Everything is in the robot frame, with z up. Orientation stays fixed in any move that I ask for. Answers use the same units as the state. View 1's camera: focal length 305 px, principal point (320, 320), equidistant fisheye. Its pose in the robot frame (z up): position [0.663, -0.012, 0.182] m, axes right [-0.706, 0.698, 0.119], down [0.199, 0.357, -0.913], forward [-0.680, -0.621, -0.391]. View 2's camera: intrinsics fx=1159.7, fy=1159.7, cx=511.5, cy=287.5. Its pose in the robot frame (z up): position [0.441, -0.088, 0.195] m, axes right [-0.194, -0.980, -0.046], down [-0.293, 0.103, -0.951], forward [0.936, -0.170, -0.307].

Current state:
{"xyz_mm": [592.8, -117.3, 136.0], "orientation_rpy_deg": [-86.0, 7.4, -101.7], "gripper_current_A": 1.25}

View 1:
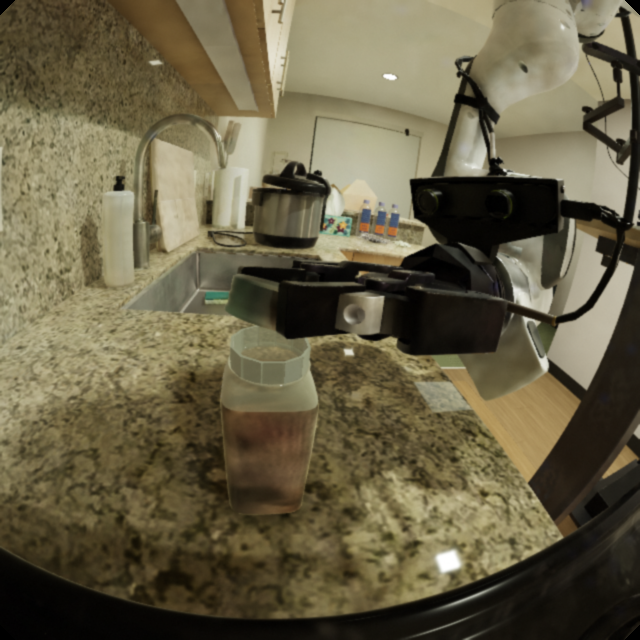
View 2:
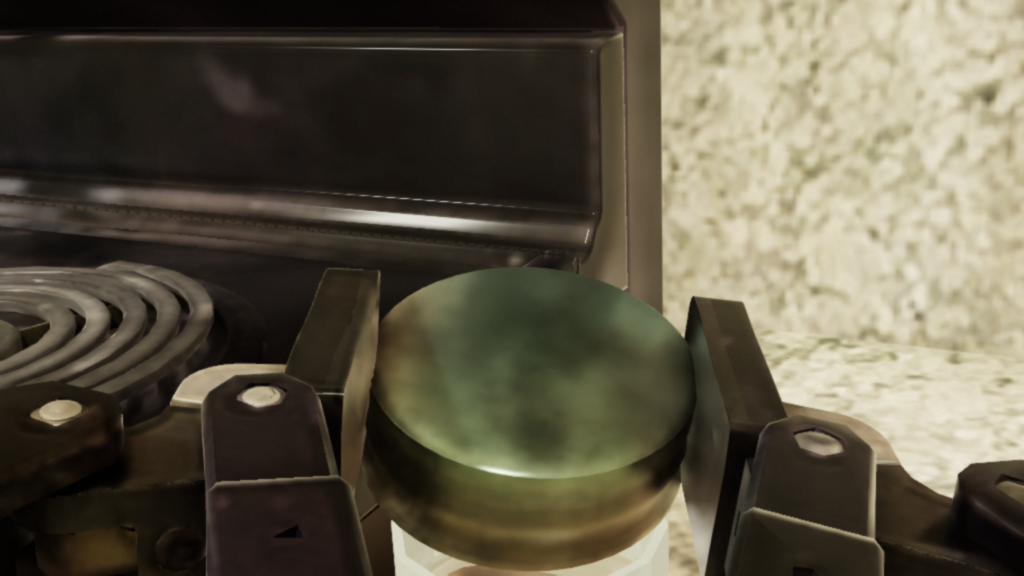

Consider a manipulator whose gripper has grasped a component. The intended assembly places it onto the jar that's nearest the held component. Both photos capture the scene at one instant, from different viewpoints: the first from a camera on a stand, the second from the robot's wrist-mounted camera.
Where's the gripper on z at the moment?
136.0 mm
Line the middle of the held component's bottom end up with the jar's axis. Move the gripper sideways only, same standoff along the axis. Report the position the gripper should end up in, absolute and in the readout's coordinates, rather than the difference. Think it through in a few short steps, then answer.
Now at [592.8, -117.3, 136.0]
Move by [0.0, -0.2, 0.0]
x: 592.8 + 0.0 = 592.8
y: -117.3 - 0.2 = -117.5
z: 136.0 + 0.0 = 136.0
Answer: [592.8, -117.5, 136.0]
